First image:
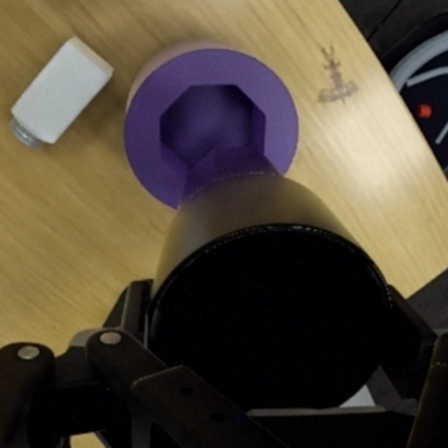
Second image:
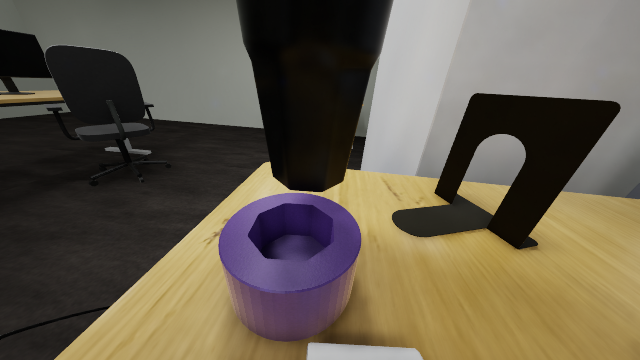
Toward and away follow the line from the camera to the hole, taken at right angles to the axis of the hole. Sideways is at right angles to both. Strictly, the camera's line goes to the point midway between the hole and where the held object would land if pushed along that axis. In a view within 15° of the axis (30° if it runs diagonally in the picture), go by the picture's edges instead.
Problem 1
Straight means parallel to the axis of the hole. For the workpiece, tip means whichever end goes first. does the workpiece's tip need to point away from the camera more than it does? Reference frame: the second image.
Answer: no

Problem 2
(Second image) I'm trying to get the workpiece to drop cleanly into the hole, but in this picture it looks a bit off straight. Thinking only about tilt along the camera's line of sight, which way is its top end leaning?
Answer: Toward the camera

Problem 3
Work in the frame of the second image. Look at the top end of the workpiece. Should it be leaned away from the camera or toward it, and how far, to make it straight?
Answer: Away from the camera, 6 degrees

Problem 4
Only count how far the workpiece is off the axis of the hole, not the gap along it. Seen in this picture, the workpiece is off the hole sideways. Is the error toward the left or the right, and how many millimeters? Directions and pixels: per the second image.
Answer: Toward the right, 11 mm

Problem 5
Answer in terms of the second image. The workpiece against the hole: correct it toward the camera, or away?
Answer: toward the camera
